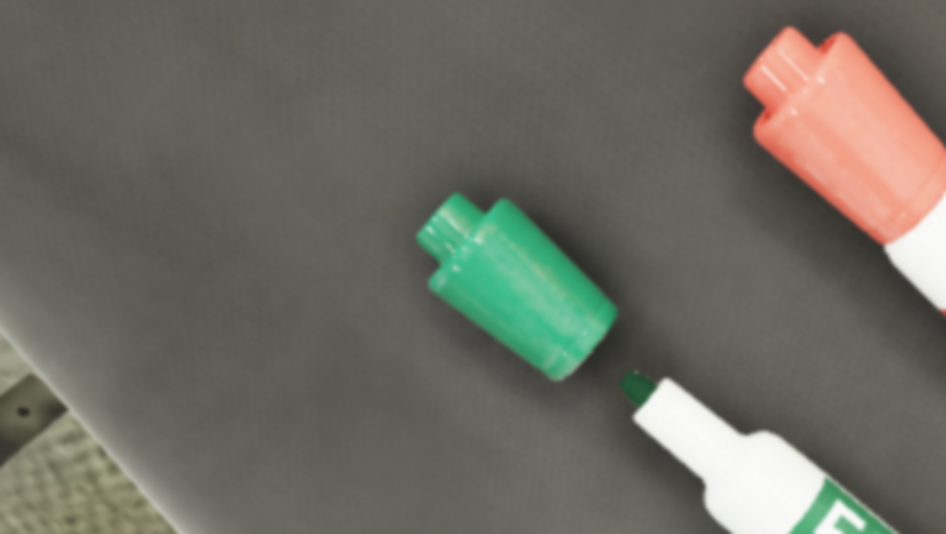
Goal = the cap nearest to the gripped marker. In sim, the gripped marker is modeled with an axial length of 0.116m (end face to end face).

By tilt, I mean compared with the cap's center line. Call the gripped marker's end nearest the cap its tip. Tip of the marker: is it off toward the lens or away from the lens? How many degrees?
Away from the lens, 9°
